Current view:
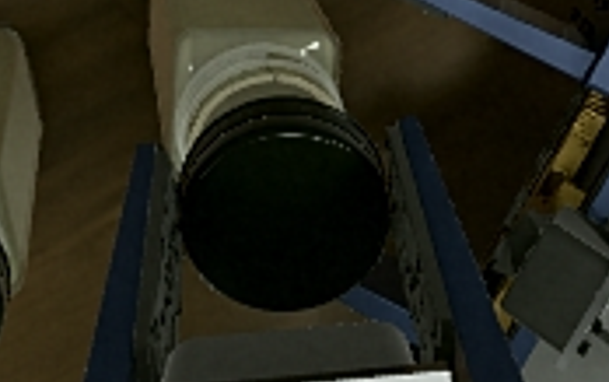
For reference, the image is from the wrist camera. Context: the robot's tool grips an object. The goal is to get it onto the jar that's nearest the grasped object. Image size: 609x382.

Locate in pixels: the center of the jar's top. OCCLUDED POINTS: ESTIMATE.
[268, 149]

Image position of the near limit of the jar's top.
[243, 77]

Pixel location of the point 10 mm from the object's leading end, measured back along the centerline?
[285, 216]

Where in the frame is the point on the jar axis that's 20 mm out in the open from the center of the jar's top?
[284, 198]

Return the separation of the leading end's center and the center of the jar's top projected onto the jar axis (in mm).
17.5 mm

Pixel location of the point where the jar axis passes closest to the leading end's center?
[282, 191]

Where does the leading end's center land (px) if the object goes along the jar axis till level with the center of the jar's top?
[267, 146]
